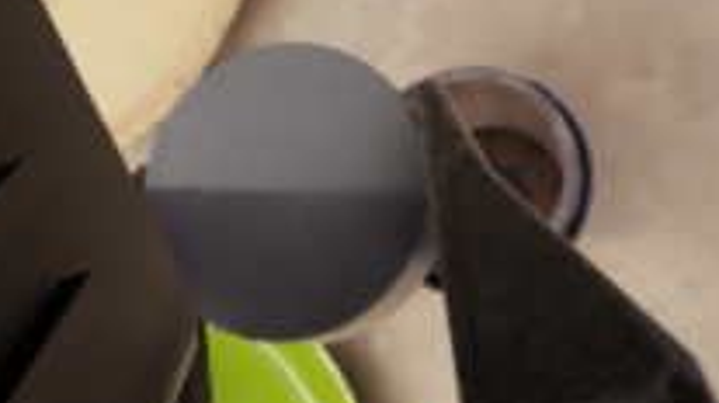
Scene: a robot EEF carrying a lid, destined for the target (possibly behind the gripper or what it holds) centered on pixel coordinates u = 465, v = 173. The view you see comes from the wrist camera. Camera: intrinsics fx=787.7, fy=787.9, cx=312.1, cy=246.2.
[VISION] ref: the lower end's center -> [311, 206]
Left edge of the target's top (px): [359, 176]
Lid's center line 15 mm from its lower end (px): [283, 191]
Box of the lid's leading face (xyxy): [188, 74, 446, 342]
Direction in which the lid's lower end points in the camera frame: [0.30, 0.11, 0.95]

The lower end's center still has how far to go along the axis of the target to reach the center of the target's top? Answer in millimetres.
Can't tell exactly when looking along the axis: roughly 8 to 24 mm. A side view would help.
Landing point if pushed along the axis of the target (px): [330, 209]
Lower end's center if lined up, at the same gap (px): [458, 166]

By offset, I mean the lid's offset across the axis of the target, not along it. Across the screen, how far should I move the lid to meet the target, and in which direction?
26.2 mm to the right

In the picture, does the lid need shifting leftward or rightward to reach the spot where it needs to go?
It needs shifting rightward.

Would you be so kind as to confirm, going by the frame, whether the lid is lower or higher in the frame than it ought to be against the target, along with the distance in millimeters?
Lower, 6.5 mm

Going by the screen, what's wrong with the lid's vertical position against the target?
It's low

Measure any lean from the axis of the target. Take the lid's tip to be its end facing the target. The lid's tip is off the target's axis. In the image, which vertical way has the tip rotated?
Down

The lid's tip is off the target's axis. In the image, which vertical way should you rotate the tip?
Up
